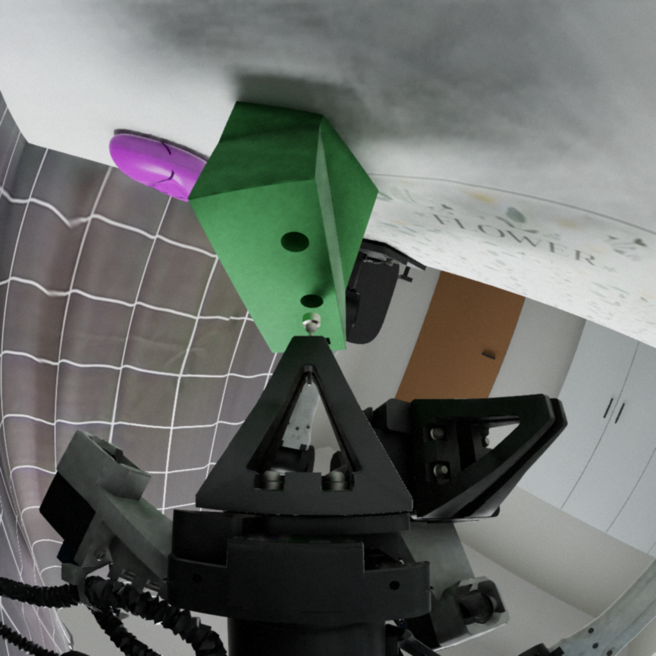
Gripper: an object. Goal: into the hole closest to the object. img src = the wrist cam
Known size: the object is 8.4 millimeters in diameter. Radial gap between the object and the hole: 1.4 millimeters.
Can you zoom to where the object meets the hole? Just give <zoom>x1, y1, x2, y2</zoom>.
<zoom>270, 250, 370, 350</zoom>
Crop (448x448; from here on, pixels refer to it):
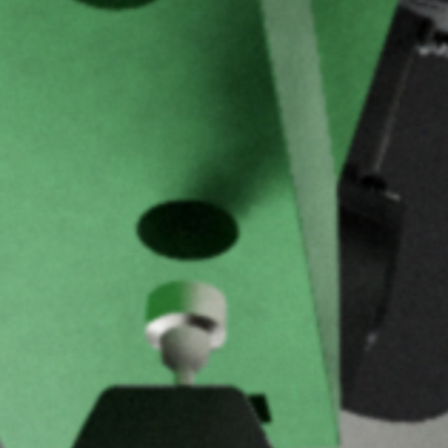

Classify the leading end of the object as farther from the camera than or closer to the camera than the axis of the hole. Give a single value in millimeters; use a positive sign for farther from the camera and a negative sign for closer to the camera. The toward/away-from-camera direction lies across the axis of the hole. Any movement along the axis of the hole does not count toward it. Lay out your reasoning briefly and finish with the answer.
Leading end at (186, 303), hole at (187, 231)
Gap along the axis ≈ 8.2 mm
Pushed straight in, it lands at (190, 239)
Its miss has a component of 8.5 px farther from the camera
Scale that way ≈ 5.43 px/mm
Offset = 8.5 / 5.43 = 1.6 mm
So: 1.6

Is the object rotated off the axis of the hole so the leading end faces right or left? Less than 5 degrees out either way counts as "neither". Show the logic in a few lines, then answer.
Leading end at (186, 303)
10 mm back along its center line: (183, 385)
If it were straight, that would be at (182, 385)
The difference has a component of 1.3 px right
At about 9.79 px/mm, that's 1.3 / 9.79 = 0.1 mm
Its tail end leans asin(0.1 / 10) = 1° that way, so its leading end points left
So: neither
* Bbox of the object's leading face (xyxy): [147, 280, 226, 324]
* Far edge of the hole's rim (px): (186, 260)
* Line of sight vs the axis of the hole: 54 degrees
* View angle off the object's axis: 57 degrees
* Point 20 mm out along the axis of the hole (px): (179, 393)
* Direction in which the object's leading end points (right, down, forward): [0.00, -0.85, 0.52]
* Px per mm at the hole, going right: 9.3
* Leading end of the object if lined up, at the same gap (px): (184, 294)
